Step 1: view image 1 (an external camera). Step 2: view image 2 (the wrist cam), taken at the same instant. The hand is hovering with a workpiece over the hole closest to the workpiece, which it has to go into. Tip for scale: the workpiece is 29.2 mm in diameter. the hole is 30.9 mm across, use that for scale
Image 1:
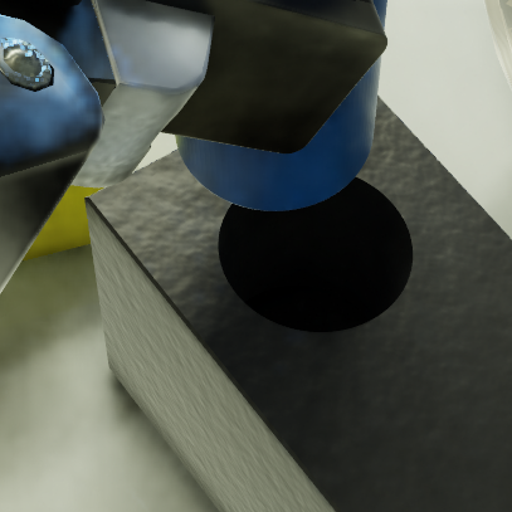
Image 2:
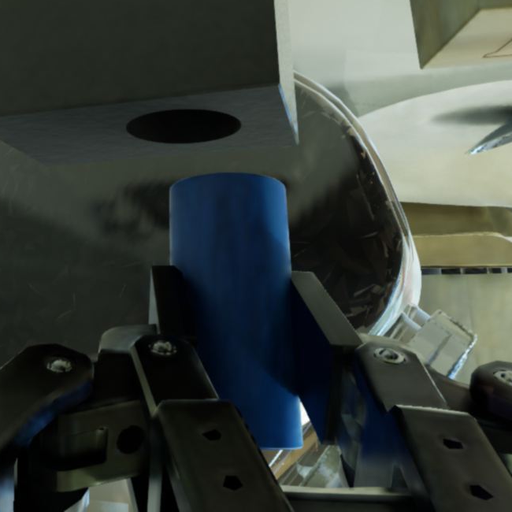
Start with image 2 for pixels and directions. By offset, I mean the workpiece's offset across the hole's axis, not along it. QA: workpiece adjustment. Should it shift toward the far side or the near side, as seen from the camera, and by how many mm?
Far side, 3 mm

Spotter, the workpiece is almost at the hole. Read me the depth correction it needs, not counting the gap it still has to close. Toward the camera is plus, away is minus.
-3 mm

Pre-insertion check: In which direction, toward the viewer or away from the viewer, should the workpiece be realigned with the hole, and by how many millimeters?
Away from the viewer, 3 mm

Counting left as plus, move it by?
11 mm

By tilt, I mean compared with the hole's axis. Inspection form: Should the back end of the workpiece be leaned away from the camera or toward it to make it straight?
The back end should be leaned 4° away from the camera.

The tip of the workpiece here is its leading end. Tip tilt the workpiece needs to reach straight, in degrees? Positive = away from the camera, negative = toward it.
-4°
